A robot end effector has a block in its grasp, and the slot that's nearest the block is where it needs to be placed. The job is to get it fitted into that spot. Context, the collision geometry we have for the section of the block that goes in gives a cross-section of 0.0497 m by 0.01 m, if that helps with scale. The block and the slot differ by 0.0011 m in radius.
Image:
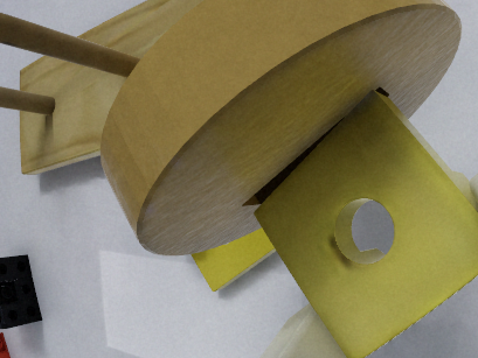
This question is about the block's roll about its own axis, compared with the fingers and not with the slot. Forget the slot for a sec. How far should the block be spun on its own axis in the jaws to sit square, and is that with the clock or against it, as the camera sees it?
8 degrees with the clock
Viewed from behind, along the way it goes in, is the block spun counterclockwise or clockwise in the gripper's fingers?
counterclockwise
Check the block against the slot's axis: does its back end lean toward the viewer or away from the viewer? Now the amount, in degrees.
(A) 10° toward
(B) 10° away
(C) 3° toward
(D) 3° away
A
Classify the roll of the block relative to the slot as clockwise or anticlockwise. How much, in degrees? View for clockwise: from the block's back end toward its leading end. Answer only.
Anticlockwise, 7°
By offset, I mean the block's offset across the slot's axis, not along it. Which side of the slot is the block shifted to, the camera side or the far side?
The camera side, 3 mm.
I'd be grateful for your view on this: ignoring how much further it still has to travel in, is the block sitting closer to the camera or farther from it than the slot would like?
closer
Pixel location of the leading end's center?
(317, 157)
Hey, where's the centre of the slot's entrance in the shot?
(314, 151)
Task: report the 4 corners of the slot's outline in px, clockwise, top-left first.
(240, 206), (379, 86), (390, 94), (261, 204)
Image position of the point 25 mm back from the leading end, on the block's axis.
(370, 229)
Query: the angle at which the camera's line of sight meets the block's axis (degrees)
65°
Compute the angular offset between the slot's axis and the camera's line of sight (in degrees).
74°
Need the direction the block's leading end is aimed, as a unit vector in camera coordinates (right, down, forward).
[-0.55, -0.72, 0.42]
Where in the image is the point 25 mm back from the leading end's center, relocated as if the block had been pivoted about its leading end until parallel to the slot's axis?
(372, 230)
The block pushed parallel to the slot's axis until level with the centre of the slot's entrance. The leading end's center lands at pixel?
(312, 149)
